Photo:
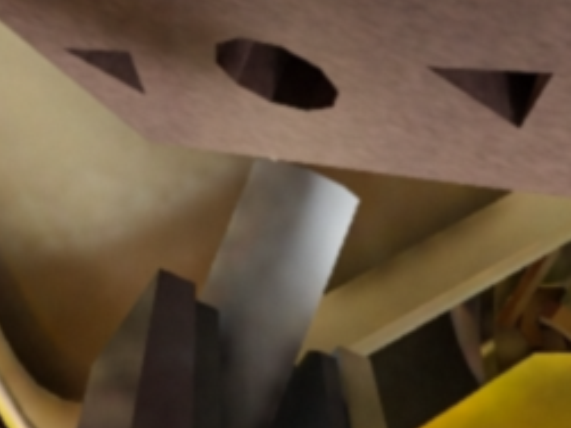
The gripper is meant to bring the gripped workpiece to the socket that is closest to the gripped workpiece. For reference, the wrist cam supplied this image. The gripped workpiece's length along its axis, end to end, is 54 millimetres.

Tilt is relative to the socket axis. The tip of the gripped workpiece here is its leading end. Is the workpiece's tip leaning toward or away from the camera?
It's leaning toward the camera.

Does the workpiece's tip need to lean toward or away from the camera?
It needs to lean away from the camera.

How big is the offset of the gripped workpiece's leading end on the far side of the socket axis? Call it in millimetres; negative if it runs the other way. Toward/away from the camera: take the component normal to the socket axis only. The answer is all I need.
-1.1
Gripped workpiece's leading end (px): [306, 183]
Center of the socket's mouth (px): [275, 76]
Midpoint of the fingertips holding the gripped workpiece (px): [231, 369]
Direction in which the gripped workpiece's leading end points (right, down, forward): [0.37, -0.92, 0.13]
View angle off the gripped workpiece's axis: 77°

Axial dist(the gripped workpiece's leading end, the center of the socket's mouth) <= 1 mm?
No
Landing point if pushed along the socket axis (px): [339, 98]
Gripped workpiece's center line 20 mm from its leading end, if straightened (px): [238, 355]
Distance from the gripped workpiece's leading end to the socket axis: 7.6 mm
